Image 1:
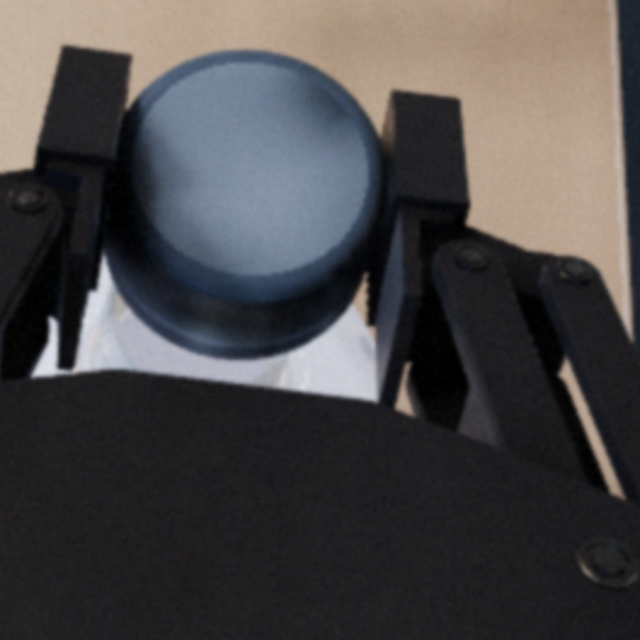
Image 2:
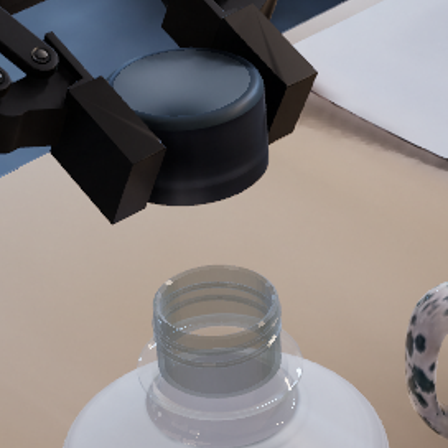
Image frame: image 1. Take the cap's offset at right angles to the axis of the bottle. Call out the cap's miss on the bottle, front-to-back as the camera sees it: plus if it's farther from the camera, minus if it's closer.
-3 mm
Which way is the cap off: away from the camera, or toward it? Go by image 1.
toward
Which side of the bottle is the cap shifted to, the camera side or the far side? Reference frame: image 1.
The camera side, 3 mm.
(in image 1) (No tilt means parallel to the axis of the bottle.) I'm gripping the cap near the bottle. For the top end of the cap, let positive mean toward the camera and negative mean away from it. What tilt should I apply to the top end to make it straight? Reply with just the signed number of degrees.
-2
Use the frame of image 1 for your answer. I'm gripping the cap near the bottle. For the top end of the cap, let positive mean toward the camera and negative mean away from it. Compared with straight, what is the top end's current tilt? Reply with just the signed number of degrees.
2
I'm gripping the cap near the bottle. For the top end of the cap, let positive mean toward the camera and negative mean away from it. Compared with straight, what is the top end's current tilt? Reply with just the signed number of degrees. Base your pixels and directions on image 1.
2
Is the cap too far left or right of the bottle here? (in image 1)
right
